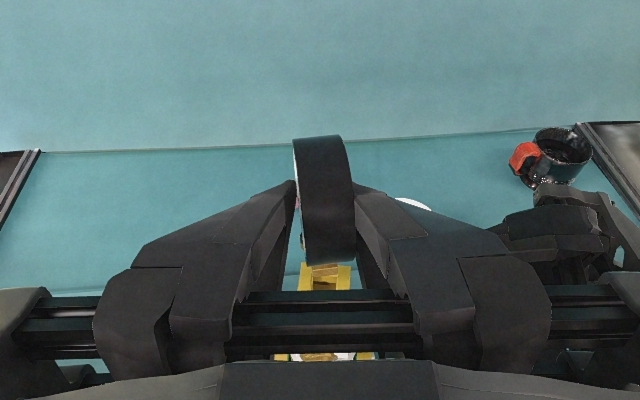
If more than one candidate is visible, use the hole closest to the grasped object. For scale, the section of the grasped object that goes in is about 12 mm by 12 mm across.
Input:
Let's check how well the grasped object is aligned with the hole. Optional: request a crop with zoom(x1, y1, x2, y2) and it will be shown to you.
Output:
zoom(260, 210, 390, 340)
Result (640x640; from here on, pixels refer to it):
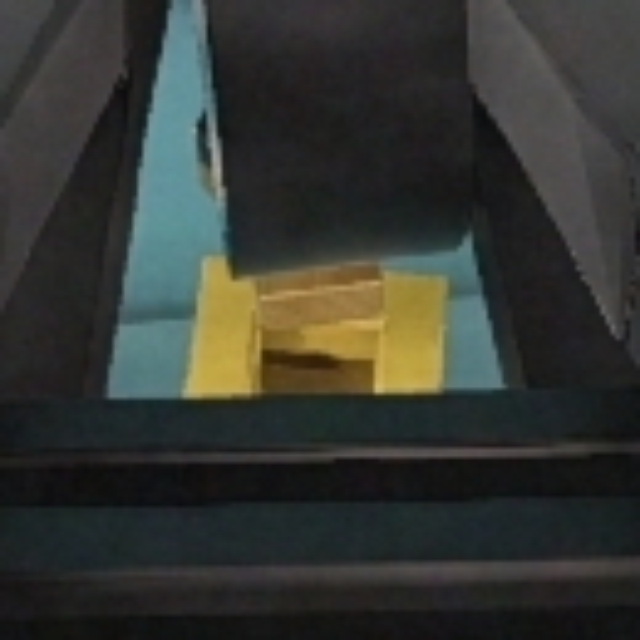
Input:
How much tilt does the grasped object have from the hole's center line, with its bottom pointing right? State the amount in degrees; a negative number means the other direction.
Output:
1
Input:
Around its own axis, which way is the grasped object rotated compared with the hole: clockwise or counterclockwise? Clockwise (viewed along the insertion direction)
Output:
Counterclockwise
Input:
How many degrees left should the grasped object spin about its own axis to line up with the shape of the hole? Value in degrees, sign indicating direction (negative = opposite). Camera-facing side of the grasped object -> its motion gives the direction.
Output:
13
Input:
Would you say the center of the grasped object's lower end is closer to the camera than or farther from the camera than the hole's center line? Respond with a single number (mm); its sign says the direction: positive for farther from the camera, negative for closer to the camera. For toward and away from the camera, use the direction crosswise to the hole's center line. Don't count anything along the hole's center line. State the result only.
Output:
4.0
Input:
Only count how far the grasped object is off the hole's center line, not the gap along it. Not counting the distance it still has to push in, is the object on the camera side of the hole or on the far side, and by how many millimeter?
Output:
On the far side, 4.0 mm.
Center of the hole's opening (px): [313, 374]
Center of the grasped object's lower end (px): [313, 282]
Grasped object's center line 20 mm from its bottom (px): [310, 168]
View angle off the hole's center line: 27 deg
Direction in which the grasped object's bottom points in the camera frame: [0.02, 0.65, 0.76]
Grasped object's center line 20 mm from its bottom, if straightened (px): [315, 172]
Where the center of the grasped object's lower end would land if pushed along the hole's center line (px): [311, 339]
